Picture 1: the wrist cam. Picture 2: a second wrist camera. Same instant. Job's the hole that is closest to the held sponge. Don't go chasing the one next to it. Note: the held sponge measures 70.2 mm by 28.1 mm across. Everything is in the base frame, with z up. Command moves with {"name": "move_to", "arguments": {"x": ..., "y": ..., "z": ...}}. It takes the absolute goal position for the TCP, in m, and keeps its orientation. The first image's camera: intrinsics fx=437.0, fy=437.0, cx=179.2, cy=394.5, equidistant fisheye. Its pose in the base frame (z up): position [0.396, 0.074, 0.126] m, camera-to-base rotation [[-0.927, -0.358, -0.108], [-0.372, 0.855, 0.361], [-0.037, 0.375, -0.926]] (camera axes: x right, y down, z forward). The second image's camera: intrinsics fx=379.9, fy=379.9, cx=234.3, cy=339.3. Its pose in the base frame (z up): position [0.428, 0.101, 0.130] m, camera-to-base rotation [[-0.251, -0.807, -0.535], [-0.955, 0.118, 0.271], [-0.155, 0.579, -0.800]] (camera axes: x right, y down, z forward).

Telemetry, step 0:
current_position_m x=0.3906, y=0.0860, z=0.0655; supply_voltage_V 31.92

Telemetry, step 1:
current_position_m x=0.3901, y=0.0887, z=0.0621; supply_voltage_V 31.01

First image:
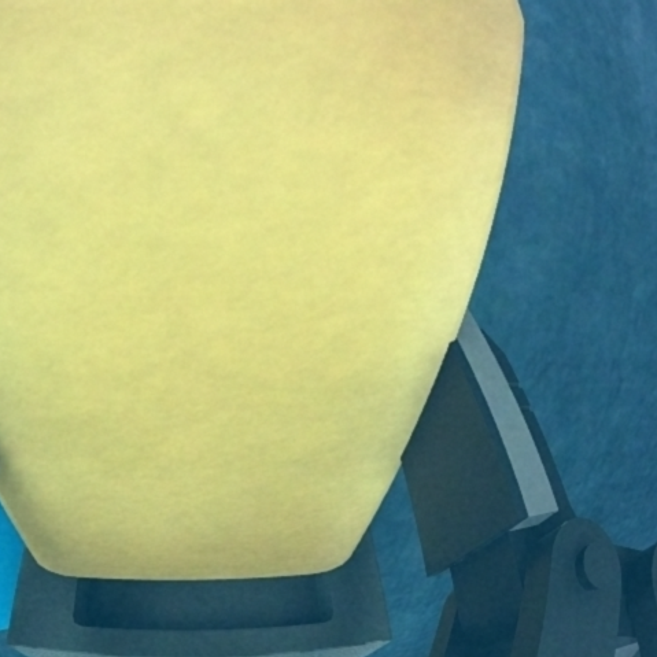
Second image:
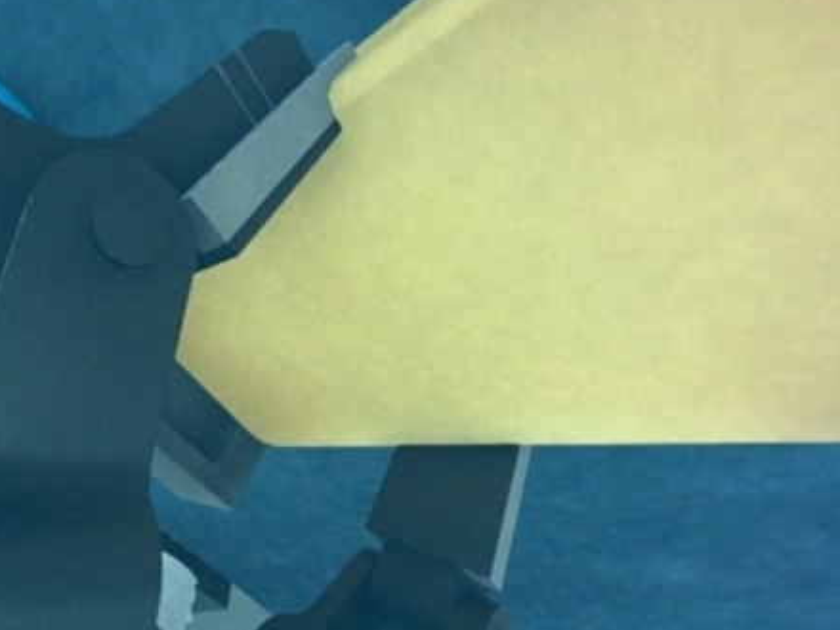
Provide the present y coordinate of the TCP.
0.0887 m

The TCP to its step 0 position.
{"name": "move_to", "arguments": {"x": 0.3906, "y": 0.0860, "z": 0.0655}}
